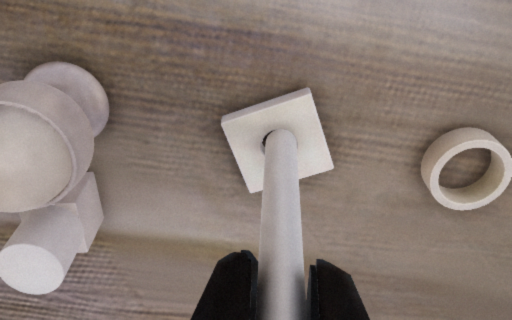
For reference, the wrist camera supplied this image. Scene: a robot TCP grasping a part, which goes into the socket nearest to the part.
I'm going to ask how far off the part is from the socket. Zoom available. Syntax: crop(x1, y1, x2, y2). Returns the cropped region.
crop(210, 90, 330, 210)
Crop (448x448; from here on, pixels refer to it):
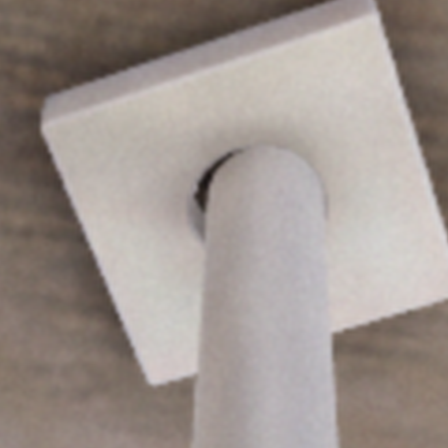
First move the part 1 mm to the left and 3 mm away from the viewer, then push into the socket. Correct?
No. Tilt the part's rear end 2° to the right, pivoting on its leading end. Then make that move, and push it straight in.
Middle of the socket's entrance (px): (257,208)
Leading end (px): (265,197)
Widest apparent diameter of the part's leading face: 115 px
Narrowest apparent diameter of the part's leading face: 101 px
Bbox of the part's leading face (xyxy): [207, 145, 322, 247]
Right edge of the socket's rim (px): (323,200)
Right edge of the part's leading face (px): (322,191)
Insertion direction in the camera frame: [-0.01, -0.48, 0.88]
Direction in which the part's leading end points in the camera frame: [0.03, -0.49, 0.87]
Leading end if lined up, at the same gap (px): (259,220)
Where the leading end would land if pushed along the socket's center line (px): (263,186)
